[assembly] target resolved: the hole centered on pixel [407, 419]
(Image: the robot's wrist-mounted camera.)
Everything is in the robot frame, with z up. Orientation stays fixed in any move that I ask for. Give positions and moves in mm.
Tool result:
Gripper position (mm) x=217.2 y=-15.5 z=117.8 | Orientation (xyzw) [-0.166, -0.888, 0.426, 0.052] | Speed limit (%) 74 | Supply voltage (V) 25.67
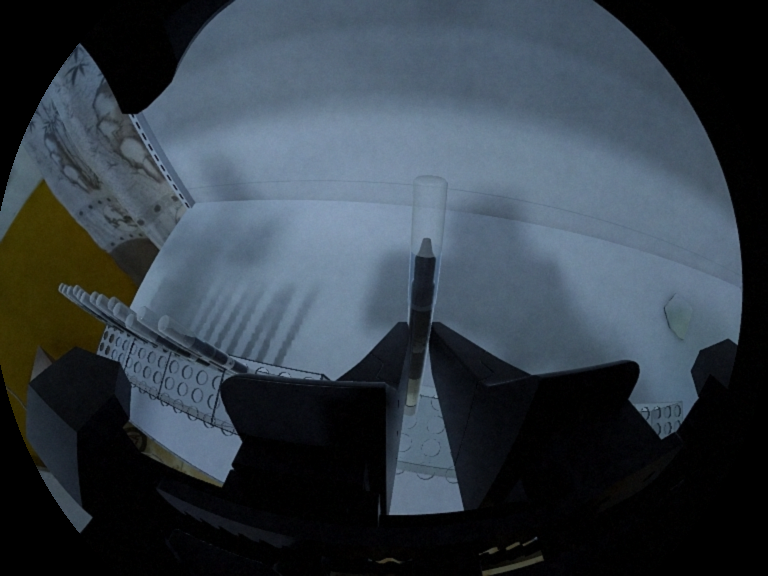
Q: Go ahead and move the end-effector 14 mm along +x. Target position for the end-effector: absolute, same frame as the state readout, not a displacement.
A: x=231.2 y=-15.5 z=117.8
